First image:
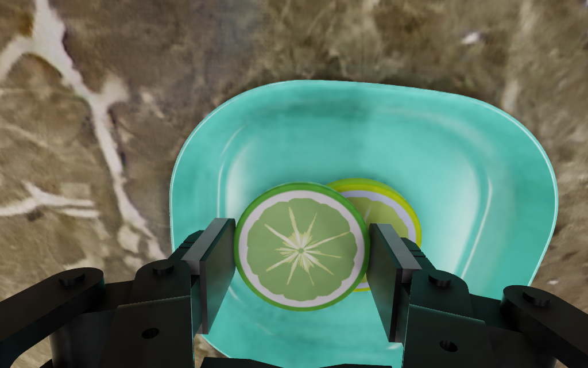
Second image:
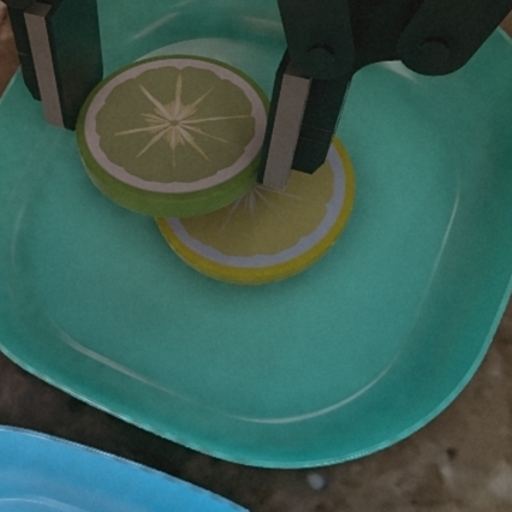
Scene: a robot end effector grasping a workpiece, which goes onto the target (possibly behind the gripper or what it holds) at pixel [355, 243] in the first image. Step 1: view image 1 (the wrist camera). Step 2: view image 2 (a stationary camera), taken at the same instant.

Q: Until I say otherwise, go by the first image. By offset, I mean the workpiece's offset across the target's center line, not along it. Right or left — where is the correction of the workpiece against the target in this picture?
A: Right

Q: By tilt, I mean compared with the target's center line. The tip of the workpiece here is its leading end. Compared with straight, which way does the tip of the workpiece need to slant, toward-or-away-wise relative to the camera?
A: Toward the camera

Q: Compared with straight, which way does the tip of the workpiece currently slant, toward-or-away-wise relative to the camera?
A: Away from the camera

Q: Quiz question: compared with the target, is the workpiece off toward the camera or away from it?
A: Toward it

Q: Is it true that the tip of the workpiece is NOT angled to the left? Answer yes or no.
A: no
